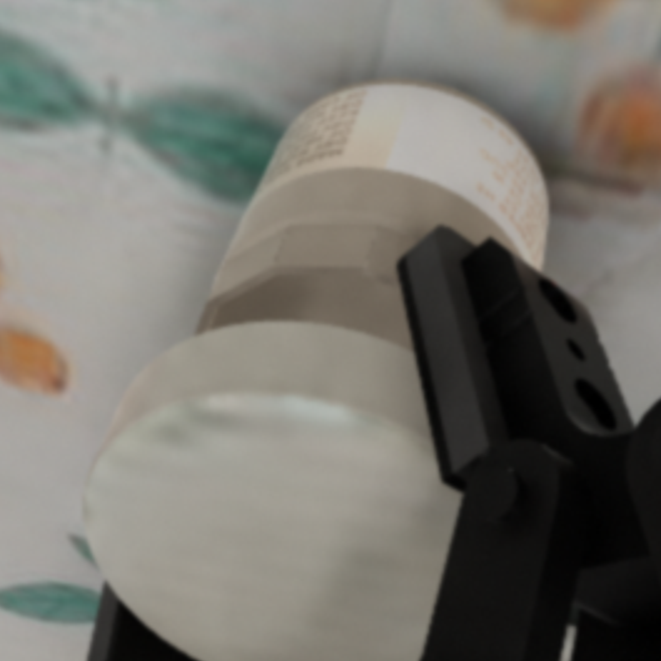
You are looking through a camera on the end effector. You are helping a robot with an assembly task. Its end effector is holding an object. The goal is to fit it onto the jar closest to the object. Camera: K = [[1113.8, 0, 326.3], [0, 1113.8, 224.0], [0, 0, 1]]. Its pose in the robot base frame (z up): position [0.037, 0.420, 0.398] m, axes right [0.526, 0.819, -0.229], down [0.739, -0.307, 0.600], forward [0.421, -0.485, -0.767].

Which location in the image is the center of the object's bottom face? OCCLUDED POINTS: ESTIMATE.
(317, 486)
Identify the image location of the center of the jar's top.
(348, 395)
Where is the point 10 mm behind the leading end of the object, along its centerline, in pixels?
(301, 547)
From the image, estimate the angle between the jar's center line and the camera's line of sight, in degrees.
47.8
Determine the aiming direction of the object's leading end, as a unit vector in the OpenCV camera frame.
[0.19, -0.56, 0.81]
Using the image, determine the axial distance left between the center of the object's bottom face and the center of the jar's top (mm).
18
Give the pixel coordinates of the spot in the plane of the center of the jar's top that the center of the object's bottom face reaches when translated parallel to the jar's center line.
(347, 386)
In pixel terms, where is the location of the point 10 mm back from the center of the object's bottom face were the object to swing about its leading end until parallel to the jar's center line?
(298, 550)
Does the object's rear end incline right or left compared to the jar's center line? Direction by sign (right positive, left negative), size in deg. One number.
1.6
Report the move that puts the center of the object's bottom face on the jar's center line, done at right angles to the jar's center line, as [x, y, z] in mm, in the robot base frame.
[1.7, -0.9, 0.0]
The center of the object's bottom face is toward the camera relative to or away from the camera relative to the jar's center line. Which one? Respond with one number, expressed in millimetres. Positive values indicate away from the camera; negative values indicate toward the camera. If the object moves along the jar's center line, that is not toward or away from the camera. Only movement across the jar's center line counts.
-2
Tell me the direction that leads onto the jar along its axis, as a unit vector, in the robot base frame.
[0.00, 0.00, -1.00]
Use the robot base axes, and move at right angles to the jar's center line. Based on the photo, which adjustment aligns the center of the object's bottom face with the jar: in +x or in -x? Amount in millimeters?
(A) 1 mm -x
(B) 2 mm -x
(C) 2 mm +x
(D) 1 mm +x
C
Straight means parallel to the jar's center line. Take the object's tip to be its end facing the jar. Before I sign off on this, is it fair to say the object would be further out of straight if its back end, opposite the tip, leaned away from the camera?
No
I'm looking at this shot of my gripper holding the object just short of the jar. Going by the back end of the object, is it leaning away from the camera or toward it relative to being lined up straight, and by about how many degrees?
Toward the camera, 3.8°
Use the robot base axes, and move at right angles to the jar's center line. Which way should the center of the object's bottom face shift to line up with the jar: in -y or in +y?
-y
